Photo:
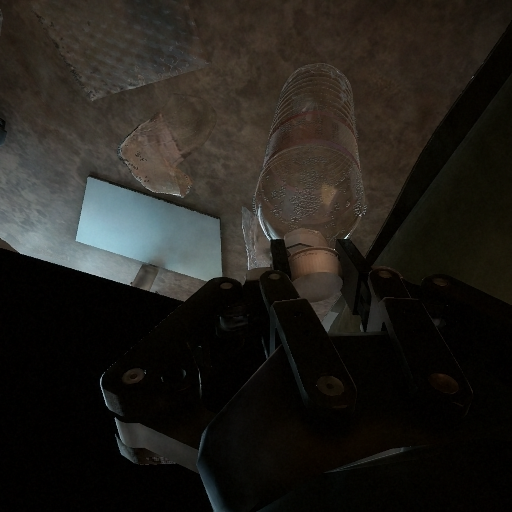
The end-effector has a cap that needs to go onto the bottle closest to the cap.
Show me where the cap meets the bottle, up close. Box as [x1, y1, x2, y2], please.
[260, 200, 400, 340]
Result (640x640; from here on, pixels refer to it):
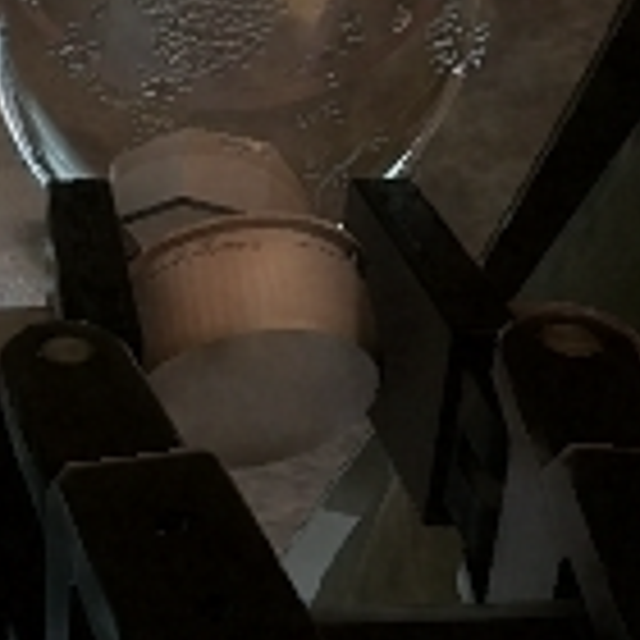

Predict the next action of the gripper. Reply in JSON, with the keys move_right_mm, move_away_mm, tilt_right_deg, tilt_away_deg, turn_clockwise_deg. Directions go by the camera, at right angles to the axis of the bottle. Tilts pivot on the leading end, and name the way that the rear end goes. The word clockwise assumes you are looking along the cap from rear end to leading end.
{"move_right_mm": -4.4, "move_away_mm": 2.9, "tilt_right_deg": -14, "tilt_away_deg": -4, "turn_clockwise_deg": 0}

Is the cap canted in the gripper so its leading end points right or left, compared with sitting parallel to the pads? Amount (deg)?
4° left
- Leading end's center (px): [231, 298]
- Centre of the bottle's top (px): [193, 273]
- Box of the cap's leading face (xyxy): [93, 209, 369, 376]
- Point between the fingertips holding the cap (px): [221, 261]
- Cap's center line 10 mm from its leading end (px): [249, 373]
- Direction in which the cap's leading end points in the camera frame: [-0.09, -0.78, 0.62]
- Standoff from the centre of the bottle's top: 6 mm
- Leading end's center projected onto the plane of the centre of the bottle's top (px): [234, 259]
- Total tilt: 15°
